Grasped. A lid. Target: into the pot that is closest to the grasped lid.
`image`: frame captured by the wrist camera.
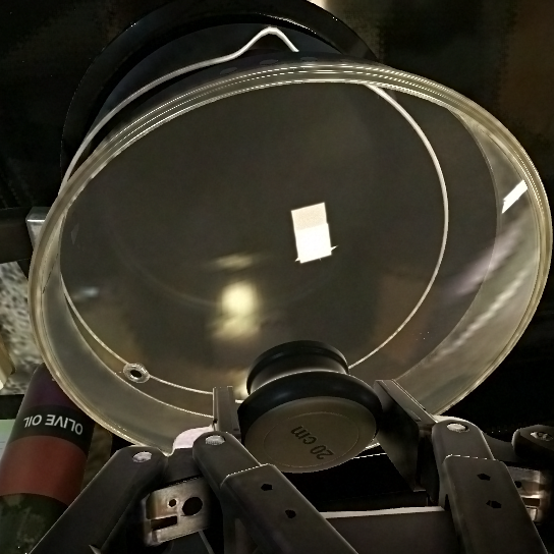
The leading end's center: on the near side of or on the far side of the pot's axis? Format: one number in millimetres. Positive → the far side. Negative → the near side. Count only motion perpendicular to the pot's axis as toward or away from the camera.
-9.1
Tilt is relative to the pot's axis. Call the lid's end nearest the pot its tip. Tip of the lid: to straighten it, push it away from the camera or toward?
Away
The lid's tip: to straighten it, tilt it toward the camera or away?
Away, by 2°.
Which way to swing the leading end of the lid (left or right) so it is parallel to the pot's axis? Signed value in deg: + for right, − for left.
0
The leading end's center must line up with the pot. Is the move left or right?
Left
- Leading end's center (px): (277, 292)
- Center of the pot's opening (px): (251, 271)
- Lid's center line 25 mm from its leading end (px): (285, 329)
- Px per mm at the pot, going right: 1.9
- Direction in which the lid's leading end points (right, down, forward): [-0.06, -0.68, 0.73]
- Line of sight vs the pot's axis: 35 deg
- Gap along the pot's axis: 34.5 mm
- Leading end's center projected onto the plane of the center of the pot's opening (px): (269, 252)
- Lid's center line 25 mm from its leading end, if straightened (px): (285, 328)
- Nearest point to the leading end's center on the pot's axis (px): (258, 311)
